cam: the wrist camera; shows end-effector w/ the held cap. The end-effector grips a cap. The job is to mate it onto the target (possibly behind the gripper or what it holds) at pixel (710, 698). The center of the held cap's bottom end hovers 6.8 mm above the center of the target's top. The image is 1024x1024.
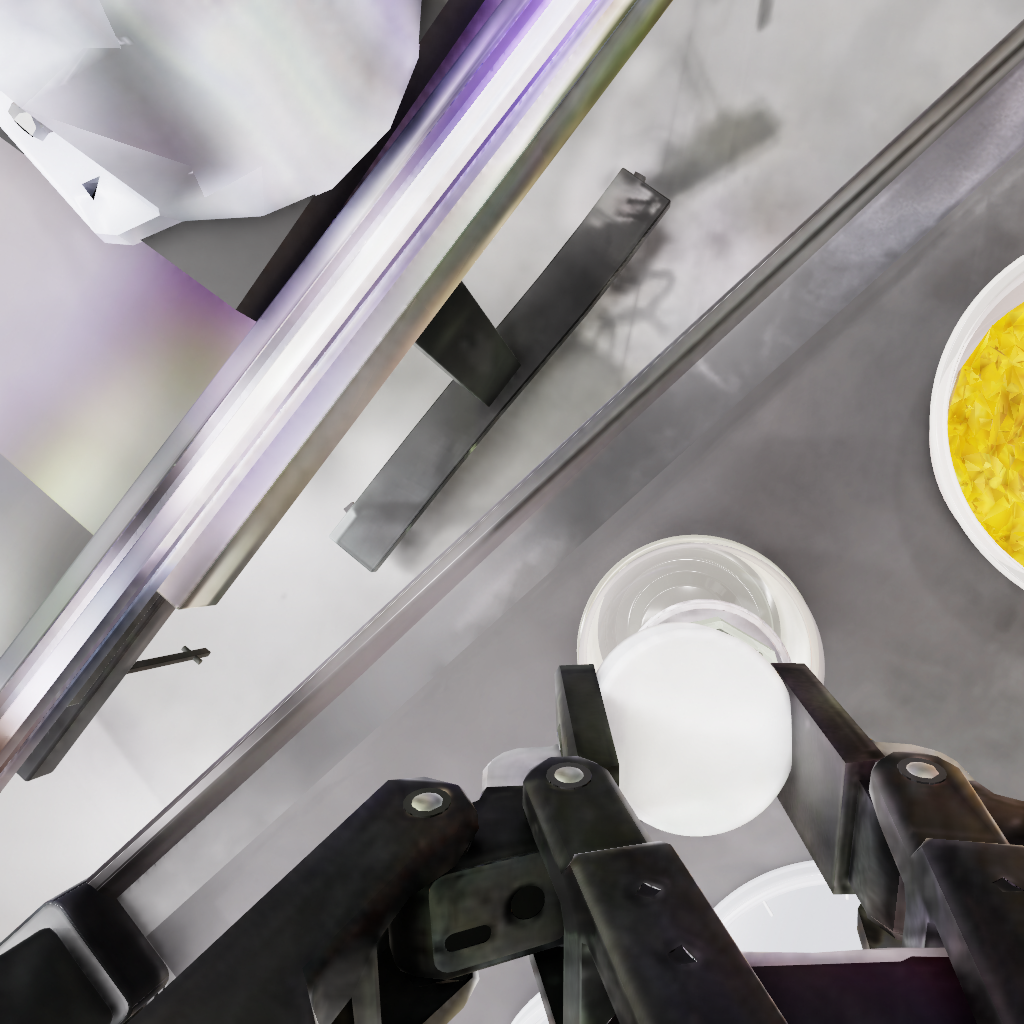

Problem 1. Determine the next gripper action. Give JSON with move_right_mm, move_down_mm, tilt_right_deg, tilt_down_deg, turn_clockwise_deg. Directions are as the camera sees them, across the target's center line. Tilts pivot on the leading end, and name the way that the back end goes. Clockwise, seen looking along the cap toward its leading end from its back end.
{"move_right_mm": 5.7, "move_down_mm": -2.6, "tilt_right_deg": -8, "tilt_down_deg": 2, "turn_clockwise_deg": 0}
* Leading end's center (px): (680, 718)
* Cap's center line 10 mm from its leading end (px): (690, 727)
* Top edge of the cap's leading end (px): (679, 621)
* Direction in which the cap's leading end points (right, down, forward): [0.01, 0.08, 1.00]
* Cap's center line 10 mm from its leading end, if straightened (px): (682, 729)
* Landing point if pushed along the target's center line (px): (679, 711)
